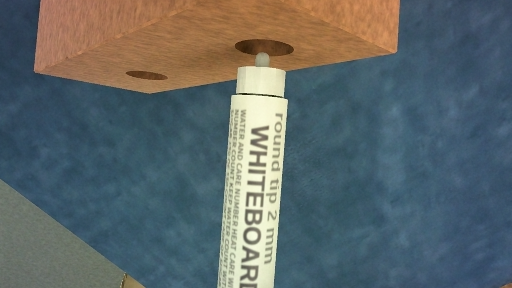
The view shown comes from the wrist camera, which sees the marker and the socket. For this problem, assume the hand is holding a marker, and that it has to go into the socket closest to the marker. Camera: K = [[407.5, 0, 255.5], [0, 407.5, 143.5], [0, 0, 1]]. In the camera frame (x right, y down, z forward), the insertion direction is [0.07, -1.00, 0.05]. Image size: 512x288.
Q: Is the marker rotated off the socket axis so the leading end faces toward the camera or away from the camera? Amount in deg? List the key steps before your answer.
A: Leading end at [263, 52]
50 mm back along its center line: [250, 226]
If it were straight, that would be at [250, 229]
The difference has a component of 2.5 px away from the camera
At about 0.56 px/mm, that's 2.5 / 0.56 = 4.5 mm
Its rear end leans asin(4.5 / 50) = 5° that way, so its leading end points toward the camera
Answer: toward, 5 degrees

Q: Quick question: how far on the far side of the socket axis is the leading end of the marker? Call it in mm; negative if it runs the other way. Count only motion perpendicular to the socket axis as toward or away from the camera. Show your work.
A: Leading end at [263, 52], socket at [264, 48]
Gap along the axis ≈ 1.9 mm
Pushed straight in, it lands at [263, 45]
Its miss has a component of 2.9 px toward the camera
Scale that way ≈ 1.0 px/mm
Offset = 2.9 / 1.0 = 2.9 mm
Answer: -2.9

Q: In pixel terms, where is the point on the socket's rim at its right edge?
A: [293, 50]

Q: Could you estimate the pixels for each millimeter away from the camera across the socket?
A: 1.0
